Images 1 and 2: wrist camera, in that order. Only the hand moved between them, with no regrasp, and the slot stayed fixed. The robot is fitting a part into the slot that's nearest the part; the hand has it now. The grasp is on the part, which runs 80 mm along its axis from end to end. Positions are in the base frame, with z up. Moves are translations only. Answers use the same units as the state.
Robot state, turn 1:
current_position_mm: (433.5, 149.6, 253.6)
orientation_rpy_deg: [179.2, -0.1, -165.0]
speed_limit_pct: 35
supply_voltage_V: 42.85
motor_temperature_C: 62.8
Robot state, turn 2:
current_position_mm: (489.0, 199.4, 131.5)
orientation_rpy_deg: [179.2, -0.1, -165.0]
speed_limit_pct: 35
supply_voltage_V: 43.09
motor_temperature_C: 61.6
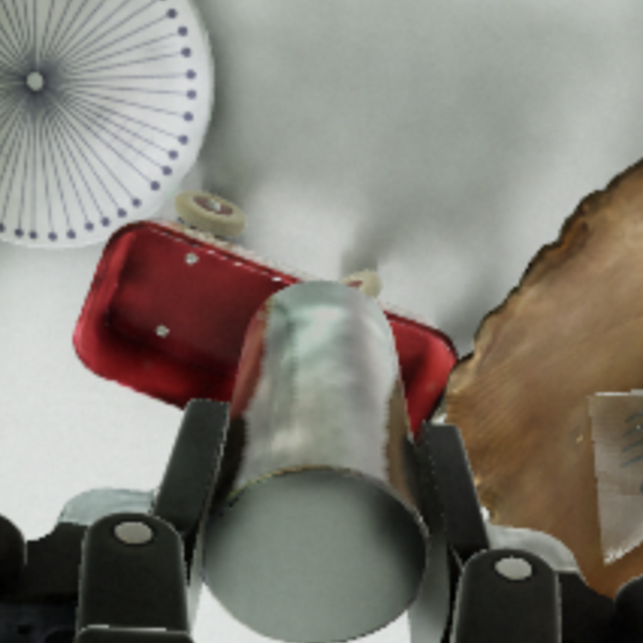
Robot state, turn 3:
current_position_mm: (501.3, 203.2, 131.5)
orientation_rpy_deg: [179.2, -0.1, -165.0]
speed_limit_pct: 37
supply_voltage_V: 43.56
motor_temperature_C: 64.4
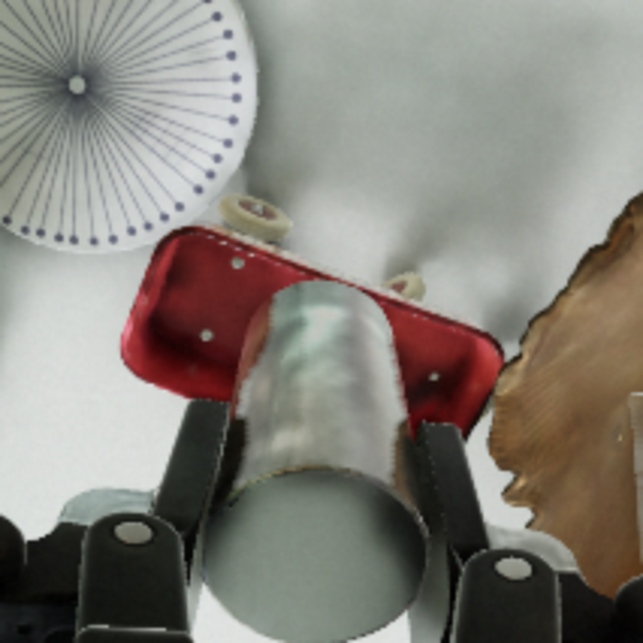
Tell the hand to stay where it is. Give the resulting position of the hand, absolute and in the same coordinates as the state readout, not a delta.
(501.3, 203.2, 131.5)
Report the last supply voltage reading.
43.56 V
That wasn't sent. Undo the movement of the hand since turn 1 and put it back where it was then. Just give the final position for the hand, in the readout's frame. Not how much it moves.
(433.5, 149.6, 253.6)
